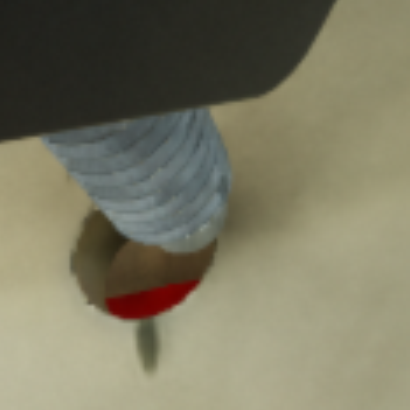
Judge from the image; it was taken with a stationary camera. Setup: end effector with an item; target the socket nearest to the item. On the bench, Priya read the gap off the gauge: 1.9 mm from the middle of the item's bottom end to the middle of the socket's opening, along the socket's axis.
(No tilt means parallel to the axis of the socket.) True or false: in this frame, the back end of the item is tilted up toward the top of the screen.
False
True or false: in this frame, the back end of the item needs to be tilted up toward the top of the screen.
True
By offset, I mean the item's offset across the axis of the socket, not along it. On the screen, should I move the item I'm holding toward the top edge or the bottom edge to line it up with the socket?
bottom
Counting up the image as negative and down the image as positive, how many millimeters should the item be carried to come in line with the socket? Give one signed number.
+1.3 mm
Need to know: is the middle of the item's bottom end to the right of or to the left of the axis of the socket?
Right
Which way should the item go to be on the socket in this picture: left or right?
left
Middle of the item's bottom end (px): (188, 219)
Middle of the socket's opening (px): (140, 249)
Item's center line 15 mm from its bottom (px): (145, 151)
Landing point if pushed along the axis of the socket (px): (192, 226)
